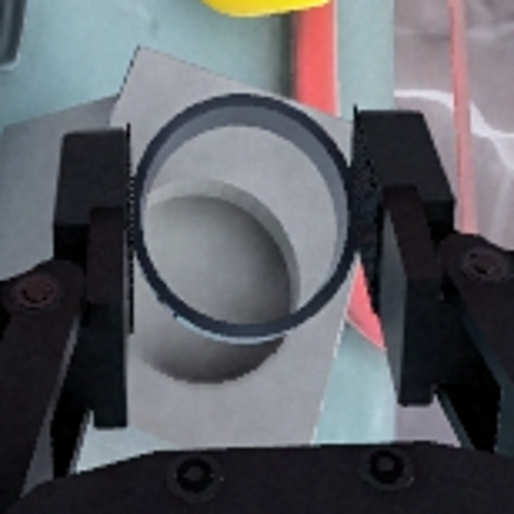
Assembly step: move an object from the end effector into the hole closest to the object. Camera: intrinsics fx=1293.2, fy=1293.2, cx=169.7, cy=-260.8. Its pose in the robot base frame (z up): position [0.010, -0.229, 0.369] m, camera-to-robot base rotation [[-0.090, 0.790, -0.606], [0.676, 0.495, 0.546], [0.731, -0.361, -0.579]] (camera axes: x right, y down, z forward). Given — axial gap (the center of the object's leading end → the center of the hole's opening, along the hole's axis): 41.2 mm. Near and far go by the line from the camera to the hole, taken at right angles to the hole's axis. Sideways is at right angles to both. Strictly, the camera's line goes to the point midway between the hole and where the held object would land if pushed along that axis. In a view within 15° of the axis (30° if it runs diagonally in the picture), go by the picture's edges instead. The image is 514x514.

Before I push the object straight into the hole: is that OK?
Not yet. Tilt the object's rear end 11.1° further from the camera, pivoting on its leading end. Shift the object 2.6 mm to the left and 3.1 mm further from the camera. Then guide it straight in.
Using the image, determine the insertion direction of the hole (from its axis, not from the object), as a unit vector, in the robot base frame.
[0.00, 0.68, -0.73]
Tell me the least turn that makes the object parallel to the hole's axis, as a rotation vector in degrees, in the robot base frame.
[-4, -8, -7]
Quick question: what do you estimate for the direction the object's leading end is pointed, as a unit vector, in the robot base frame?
[-0.18, 0.72, -0.67]
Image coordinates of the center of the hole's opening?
(202, 276)
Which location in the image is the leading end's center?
(239, 224)
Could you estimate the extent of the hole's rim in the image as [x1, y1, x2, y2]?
[104, 178, 299, 383]
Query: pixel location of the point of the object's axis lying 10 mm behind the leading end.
(242, 215)
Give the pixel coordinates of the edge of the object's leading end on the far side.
(275, 121)
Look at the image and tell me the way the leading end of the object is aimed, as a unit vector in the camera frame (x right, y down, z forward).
[0.01, 0.45, 0.89]
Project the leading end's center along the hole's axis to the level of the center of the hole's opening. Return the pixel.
(211, 301)
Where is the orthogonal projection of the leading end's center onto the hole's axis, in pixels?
(229, 196)
